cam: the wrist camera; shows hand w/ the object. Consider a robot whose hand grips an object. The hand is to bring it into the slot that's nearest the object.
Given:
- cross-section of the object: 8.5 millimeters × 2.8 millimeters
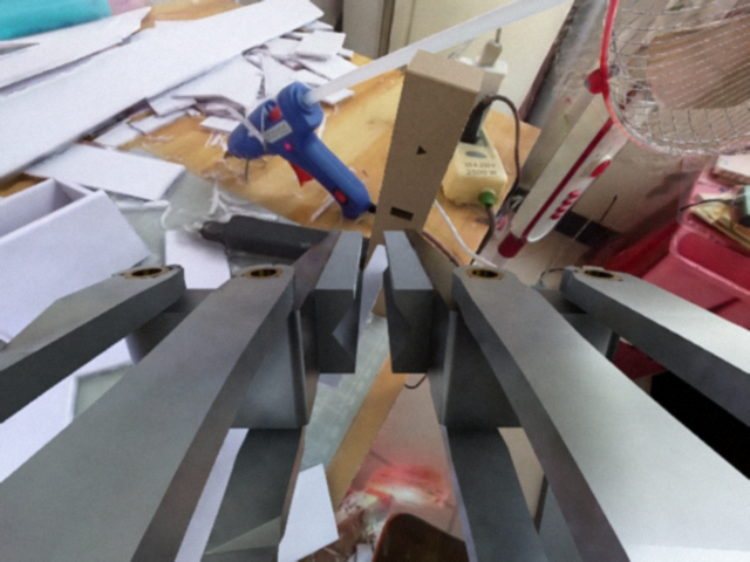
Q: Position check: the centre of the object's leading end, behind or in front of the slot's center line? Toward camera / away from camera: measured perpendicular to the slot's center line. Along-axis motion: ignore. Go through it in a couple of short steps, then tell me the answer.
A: Leading end at (386, 248), slot at (401, 213)
Gap along the axis ≈ 19.1 mm
Pushed straight in, it lands at (397, 219)
Its miss has a component of 6.8 px away from the viewer
Scale that way ≈ 1.6 px/mm
Offset = 6.8 / 1.6 = 4.2 mm
Final answer: Behind

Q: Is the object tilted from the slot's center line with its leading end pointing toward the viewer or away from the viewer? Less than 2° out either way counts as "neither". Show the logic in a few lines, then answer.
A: If it were straight, the object would be seen about 49° from end-on
It's seen about 42° from end-on
Its back end leans 49 - 42 = 7° toward the viewer, so its leading end points away from the viewer
Final answer: Away

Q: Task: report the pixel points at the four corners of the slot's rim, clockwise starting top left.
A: (391, 206), (413, 213), (411, 221), (389, 214)

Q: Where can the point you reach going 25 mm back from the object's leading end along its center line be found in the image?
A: (368, 288)

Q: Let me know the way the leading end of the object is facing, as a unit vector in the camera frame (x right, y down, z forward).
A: [0.30, -0.68, 0.66]

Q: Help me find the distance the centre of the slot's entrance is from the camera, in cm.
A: 14.6 cm

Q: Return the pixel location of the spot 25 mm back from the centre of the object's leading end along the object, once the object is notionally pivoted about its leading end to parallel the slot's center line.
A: (369, 294)

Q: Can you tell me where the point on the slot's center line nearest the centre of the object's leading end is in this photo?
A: (390, 243)
